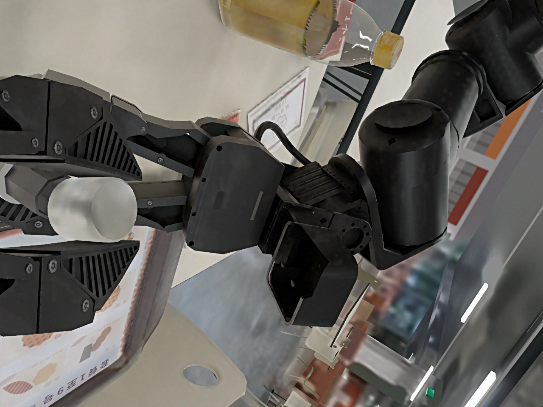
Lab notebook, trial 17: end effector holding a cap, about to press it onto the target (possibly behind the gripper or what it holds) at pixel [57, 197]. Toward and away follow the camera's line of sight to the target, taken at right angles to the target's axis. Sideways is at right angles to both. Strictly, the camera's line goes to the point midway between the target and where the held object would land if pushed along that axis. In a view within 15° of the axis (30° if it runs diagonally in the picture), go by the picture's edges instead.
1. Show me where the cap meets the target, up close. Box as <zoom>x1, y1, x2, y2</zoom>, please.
<zoom>0, 140, 150, 290</zoom>
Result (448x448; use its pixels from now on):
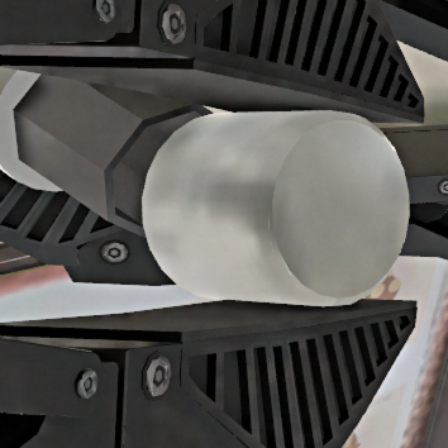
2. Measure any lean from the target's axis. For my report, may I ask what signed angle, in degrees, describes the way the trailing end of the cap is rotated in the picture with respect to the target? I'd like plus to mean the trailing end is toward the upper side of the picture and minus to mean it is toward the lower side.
+21.0°
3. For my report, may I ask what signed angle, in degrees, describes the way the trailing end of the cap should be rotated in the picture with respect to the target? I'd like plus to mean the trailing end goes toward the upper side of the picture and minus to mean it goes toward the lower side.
-21.0°
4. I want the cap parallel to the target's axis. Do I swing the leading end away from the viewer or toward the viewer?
toward
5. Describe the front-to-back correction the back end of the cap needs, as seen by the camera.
Leaning away from the camera
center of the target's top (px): (172, 171)
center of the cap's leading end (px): (227, 206)
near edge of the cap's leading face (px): (149, 166)
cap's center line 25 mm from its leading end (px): (342, 208)
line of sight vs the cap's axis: 39.4°
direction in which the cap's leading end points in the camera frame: [-0.90, -0.01, 0.43]
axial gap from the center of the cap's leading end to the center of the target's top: 13.4 mm
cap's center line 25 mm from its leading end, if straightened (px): (336, 277)
